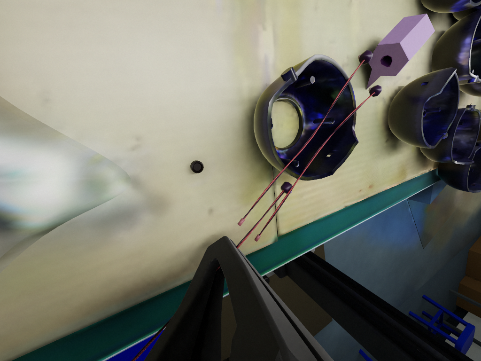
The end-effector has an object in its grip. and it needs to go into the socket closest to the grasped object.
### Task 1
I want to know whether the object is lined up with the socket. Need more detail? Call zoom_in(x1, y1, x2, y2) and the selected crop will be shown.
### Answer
zoom_in(170, 0, 410, 240)
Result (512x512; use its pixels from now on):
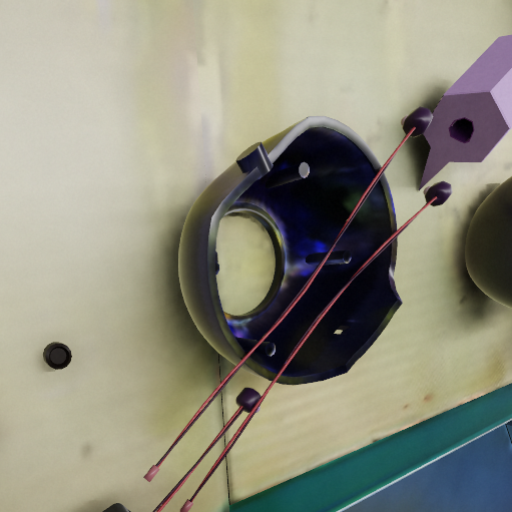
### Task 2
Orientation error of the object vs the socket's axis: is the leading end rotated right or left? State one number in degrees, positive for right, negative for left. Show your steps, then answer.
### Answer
Leading end at [255, 393]
30 mm back along its center line: [182, 476]
If it were straight, that would be at [181, 475]
The difference has a component of 1.2 px right
At about 3.93 px/mm, that's 1.2 / 3.93 = 0.3 mm
Its rear end leans asin(0.3 / 30) = 1° that way, so its leading end points left
Final answer: -1
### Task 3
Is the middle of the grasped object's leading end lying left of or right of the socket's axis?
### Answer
right
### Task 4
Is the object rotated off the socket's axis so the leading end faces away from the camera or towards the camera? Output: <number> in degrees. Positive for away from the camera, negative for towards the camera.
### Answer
-1
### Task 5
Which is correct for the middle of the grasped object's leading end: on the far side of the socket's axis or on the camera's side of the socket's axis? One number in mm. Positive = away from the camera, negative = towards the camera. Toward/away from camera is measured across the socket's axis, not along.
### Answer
-4.8
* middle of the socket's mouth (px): [462, 129]
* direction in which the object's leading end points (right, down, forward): [0.67, -0.71, 0.18]
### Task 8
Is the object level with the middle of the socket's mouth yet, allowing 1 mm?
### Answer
no
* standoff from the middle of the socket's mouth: 122.5 mm
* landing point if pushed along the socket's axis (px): [491, 129]
